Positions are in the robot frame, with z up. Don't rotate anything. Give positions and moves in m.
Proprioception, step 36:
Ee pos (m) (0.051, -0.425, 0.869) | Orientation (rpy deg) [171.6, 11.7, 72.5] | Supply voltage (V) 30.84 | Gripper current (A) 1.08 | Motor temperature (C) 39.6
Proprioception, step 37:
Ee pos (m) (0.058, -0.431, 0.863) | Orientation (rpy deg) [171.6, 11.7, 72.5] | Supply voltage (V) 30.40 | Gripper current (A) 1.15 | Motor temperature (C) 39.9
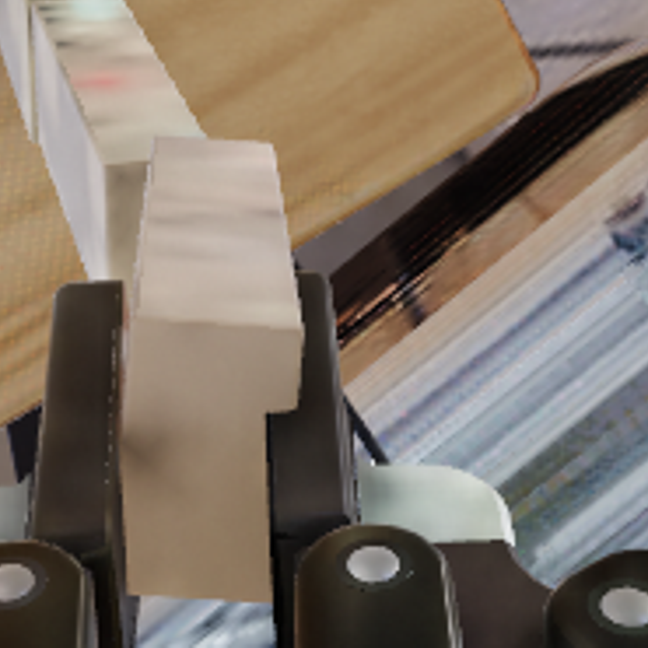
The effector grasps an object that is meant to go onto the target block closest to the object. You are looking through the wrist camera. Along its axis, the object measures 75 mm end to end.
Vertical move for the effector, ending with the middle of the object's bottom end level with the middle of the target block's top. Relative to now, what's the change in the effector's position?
(0.000, 0.000, -0.010)
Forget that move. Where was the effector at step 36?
(0.051, -0.425, 0.869)
